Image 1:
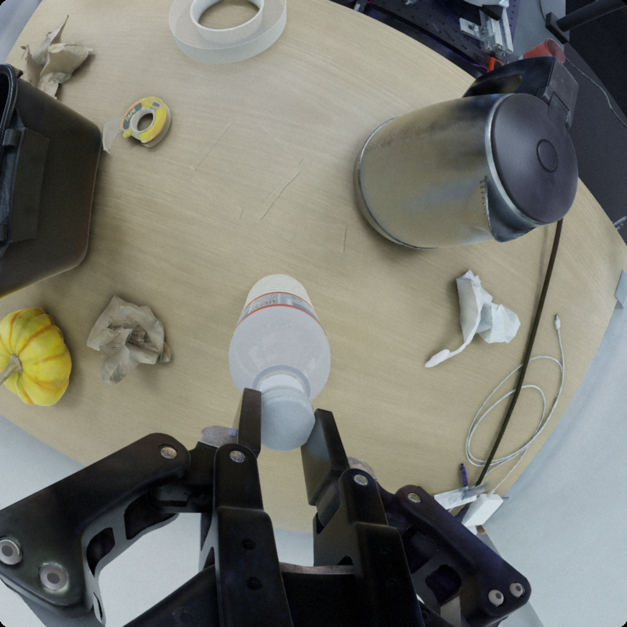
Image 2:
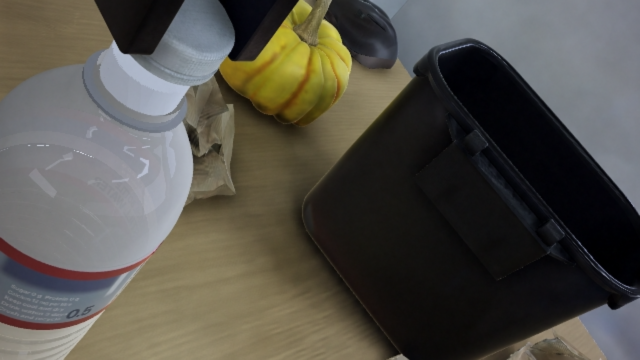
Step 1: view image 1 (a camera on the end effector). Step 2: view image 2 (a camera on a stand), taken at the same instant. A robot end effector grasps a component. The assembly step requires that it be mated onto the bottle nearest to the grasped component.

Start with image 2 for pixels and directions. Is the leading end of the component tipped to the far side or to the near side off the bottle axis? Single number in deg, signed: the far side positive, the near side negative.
4

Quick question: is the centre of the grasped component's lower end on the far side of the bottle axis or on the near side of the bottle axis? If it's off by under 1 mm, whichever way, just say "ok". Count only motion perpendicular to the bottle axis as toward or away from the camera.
ok

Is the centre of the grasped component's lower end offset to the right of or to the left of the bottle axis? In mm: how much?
Right, 0.3 mm

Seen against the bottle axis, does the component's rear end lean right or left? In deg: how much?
Right, 4°

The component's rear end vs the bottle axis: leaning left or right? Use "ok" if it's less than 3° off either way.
Right

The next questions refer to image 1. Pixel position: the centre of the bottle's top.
(281, 404)

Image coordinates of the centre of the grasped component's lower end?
(281, 413)

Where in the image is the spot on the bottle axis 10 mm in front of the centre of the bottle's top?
(282, 416)

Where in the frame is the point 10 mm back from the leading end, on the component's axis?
(283, 424)

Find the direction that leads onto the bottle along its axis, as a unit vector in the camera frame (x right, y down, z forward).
[-0.12, -0.28, 0.95]

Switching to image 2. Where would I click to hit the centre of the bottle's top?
(154, 60)

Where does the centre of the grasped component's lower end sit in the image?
(167, 40)

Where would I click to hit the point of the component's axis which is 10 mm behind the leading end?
(186, 15)

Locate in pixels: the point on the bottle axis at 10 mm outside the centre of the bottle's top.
(171, 33)

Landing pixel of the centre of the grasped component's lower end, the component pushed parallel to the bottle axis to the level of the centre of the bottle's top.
(155, 61)

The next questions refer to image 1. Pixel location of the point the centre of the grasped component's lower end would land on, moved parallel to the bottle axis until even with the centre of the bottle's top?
(281, 403)
